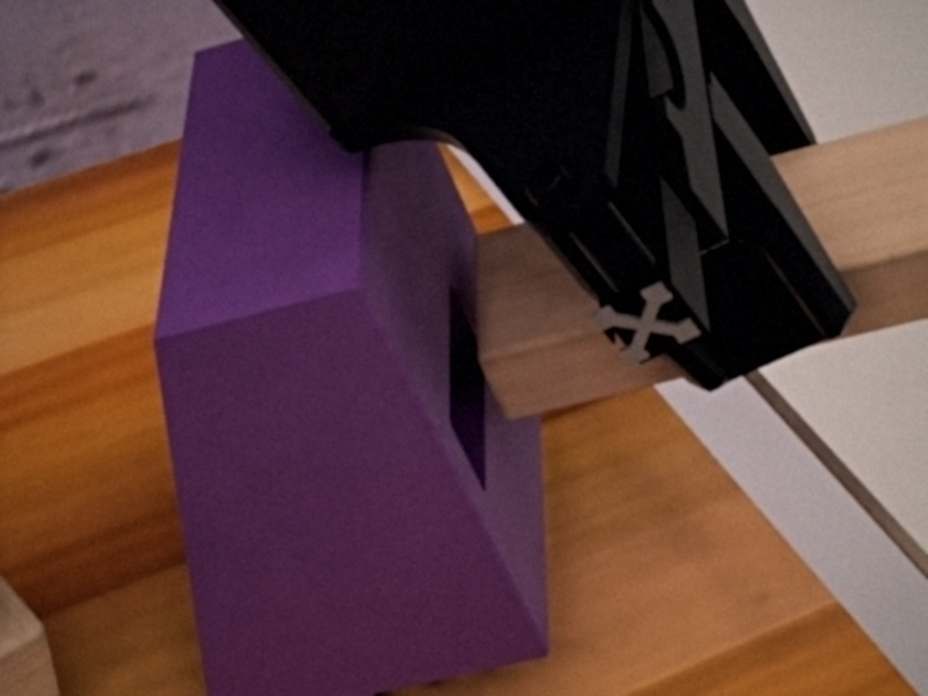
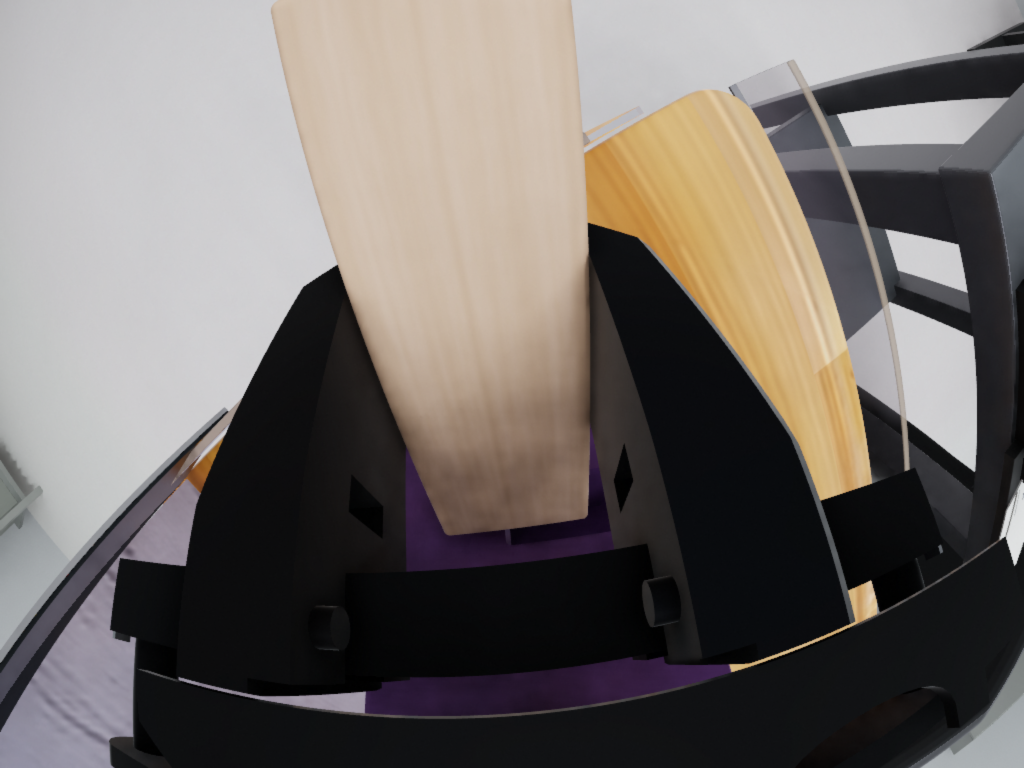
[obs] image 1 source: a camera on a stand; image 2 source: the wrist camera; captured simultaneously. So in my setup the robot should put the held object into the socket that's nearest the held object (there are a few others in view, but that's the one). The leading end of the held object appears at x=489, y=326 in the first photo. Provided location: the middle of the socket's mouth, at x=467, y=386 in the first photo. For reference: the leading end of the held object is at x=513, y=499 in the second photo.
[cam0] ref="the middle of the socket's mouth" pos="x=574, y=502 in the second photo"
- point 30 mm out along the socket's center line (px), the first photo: x=657, y=340
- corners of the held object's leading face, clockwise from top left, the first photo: x=472, y=232, x=501, y=297, x=506, y=424, x=475, y=358
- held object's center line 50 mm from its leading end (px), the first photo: x=802, y=247
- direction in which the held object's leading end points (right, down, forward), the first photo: [-0.95, 0.24, 0.22]
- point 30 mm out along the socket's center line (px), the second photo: x=574, y=400
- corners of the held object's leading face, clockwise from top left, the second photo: x=446, y=479, x=575, y=462, x=588, y=519, x=445, y=538
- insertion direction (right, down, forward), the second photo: [0.10, 0.75, 0.65]
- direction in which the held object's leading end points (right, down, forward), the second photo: [0.11, 0.75, 0.65]
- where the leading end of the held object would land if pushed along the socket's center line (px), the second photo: x=515, y=508
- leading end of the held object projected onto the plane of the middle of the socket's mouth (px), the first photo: x=468, y=332
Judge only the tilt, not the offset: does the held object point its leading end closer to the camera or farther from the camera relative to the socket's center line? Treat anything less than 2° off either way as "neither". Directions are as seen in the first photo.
neither
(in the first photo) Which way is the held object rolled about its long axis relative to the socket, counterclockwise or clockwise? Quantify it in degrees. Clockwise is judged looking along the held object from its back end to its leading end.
counterclockwise, 0.1°
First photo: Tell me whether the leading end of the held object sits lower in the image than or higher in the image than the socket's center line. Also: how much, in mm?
higher, 8.2 mm
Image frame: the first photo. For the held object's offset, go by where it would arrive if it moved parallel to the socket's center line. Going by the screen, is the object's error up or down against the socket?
The error is up on the screen.
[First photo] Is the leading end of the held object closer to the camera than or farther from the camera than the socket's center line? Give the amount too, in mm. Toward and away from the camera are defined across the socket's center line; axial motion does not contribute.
farther, 9.6 mm
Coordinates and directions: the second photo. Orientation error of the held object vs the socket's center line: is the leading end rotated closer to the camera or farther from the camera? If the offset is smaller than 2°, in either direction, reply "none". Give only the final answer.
none
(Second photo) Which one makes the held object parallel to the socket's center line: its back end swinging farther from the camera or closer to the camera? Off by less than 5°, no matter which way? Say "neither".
neither
